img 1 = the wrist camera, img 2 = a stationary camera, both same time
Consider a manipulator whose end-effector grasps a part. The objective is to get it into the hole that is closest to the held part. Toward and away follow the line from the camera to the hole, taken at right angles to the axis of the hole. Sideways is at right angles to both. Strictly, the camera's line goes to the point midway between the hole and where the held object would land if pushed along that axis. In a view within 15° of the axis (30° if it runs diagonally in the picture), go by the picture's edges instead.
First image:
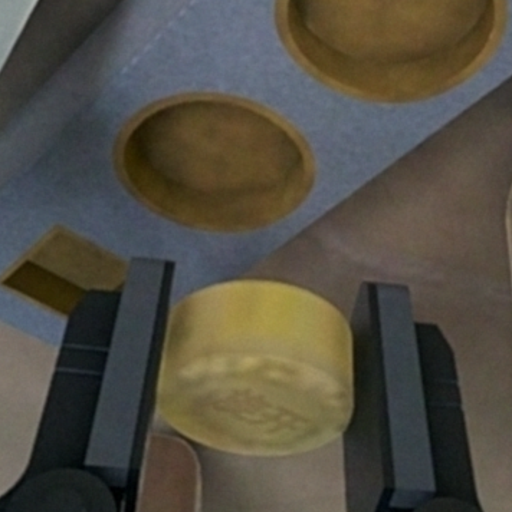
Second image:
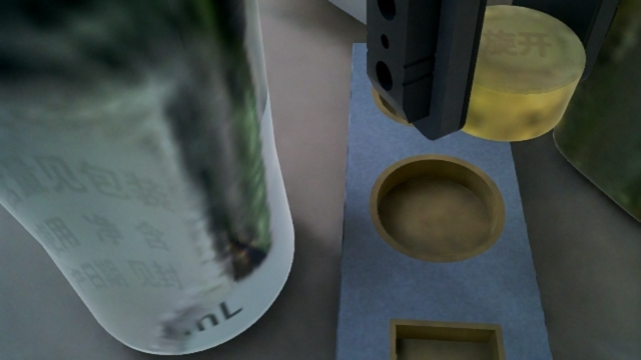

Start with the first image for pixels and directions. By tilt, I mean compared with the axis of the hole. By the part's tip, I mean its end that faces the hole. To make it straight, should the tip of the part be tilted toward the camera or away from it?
The tip should be tilted 2° away from the camera.
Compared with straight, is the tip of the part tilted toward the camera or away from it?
The tip is tilted 2° toward the camera.
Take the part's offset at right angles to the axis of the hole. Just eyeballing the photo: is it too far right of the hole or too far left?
It's too far right.
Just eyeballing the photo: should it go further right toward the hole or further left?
It should go further left.
